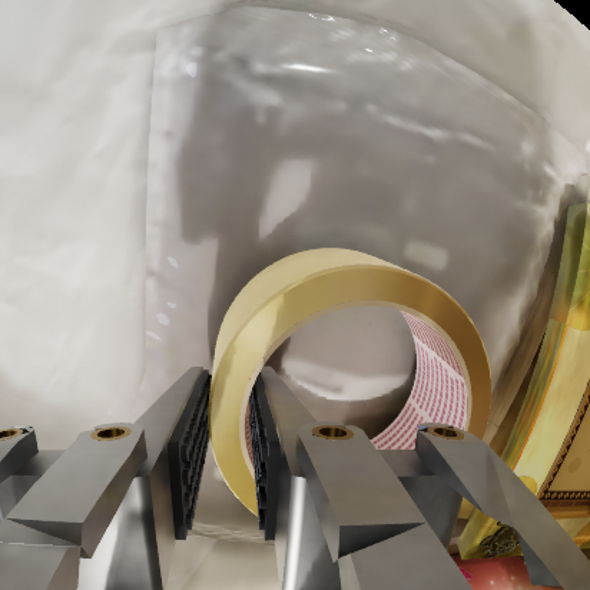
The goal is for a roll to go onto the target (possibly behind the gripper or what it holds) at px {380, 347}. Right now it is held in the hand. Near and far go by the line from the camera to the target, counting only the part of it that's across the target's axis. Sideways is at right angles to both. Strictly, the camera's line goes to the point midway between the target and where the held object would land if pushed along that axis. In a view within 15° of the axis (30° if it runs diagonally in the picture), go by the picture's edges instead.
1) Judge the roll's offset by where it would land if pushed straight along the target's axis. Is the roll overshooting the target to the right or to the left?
left

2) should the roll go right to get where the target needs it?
yes

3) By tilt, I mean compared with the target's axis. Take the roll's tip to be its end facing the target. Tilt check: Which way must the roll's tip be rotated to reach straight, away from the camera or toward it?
The tip must be rotated 4.5° toward the camera.

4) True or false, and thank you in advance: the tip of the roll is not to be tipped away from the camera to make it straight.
True

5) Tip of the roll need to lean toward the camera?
Yes
